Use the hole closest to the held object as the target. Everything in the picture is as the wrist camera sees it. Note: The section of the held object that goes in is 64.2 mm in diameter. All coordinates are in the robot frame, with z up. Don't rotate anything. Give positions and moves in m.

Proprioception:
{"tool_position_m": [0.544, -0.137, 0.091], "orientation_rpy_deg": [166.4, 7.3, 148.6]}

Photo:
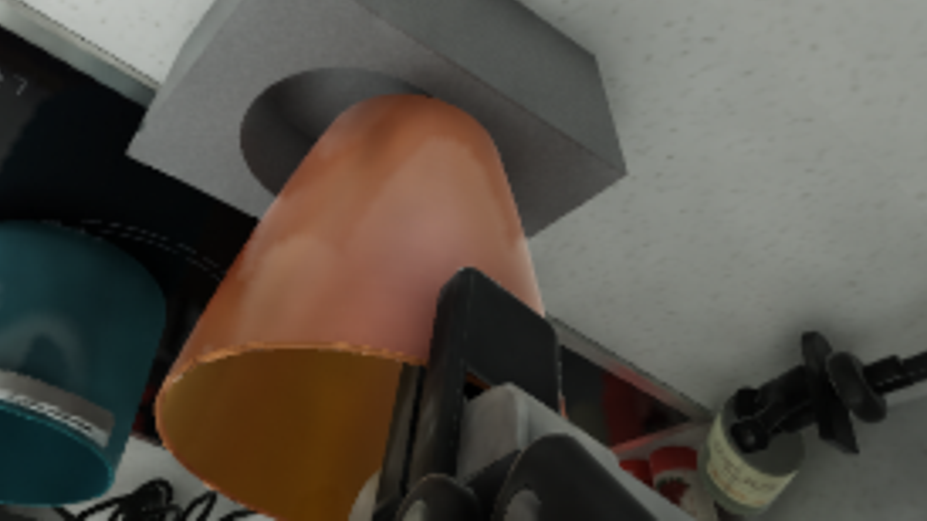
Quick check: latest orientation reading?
[166.4, 7.3, 148.6]
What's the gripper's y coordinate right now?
-0.137
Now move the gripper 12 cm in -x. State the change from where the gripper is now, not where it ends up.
[-0.120, 0.000, 0.000]
